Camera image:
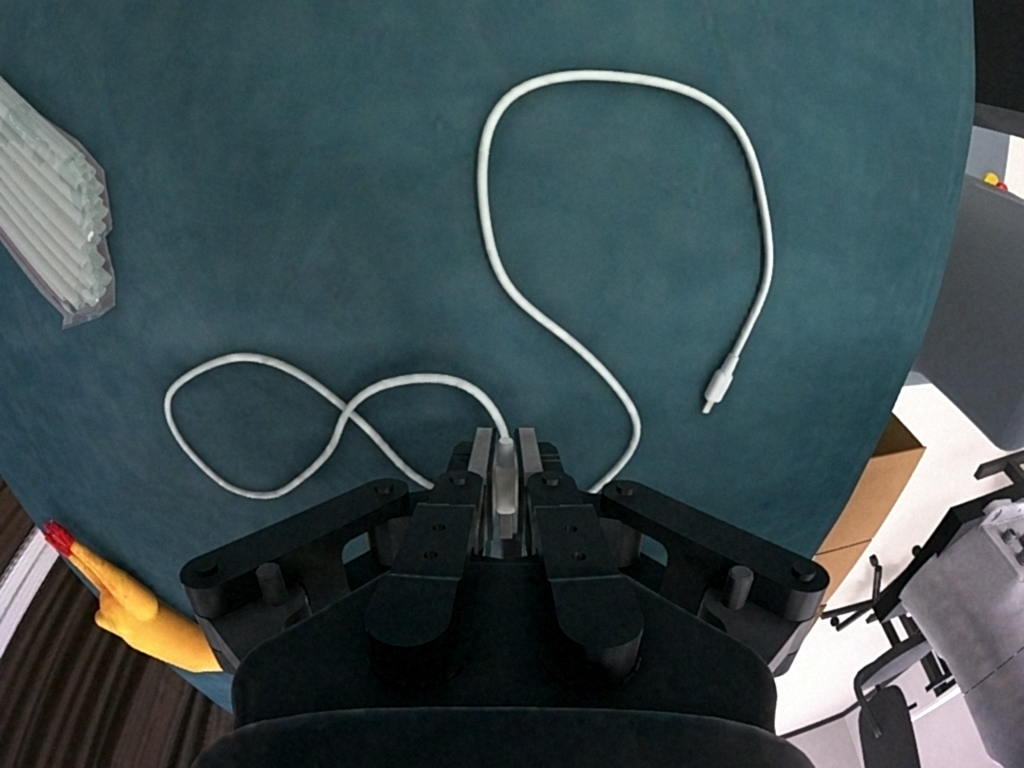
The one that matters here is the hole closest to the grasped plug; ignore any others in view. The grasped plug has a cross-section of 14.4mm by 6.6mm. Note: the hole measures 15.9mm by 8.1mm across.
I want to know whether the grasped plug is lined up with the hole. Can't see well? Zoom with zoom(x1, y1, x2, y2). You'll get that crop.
zoom(400, 410, 610, 620)
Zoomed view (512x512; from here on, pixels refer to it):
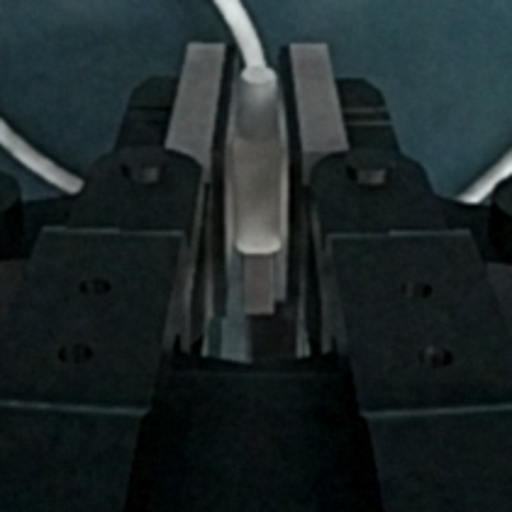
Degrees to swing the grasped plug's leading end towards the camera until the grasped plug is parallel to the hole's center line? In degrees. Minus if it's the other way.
-5.5
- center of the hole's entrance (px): (274, 342)
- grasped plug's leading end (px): (257, 283)
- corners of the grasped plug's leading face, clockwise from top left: (240, 255), (271, 255), (274, 313), (242, 313)
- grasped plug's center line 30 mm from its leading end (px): (257, 117)
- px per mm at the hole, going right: 6.5
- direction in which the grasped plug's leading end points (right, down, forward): [-0.01, 0.89, 0.46]
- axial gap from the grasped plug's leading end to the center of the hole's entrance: 14.3 mm
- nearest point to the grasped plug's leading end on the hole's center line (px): (274, 284)
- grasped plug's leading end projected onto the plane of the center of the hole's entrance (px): (258, 342)
